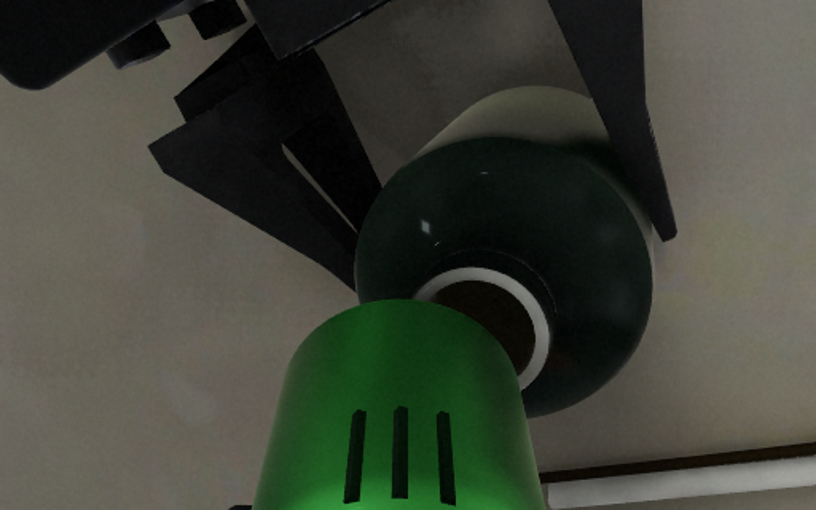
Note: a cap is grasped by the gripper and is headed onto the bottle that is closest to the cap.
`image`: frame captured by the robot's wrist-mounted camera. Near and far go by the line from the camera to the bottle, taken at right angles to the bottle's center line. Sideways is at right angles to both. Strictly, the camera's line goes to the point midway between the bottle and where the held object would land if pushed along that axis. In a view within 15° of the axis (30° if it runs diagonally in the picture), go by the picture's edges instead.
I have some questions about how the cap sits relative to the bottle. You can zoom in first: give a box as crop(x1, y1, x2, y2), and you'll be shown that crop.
crop(190, 60, 640, 510)
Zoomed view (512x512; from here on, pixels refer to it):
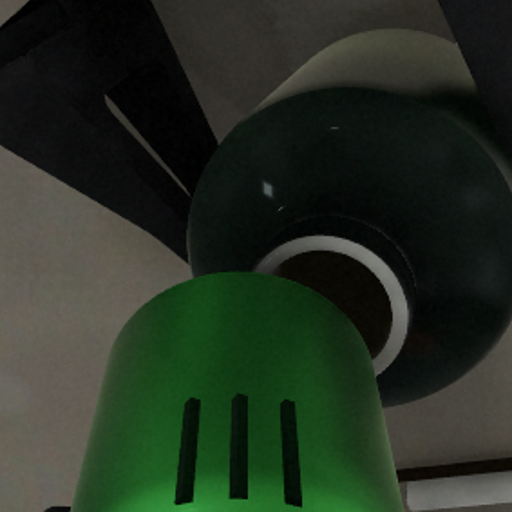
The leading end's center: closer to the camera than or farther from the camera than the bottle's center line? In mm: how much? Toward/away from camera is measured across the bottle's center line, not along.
Farther, 5.4 mm
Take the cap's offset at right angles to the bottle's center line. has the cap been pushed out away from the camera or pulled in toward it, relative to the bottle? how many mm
pushed out away from the camera, 5.4 mm
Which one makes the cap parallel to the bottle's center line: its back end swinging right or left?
Left
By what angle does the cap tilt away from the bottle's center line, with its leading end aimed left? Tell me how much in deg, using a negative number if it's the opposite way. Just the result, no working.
+14.8
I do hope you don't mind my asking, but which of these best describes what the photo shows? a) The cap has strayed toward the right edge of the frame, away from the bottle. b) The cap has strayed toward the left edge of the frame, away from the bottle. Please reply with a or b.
b
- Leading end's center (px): (239, 391)
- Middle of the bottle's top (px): (323, 316)
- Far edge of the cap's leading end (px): (192, 493)
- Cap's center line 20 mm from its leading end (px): (238, 488)
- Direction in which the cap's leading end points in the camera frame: [0.00, -0.40, 0.91]
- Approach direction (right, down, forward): [0.24, -0.31, 0.92]
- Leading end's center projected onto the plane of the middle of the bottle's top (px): (273, 327)
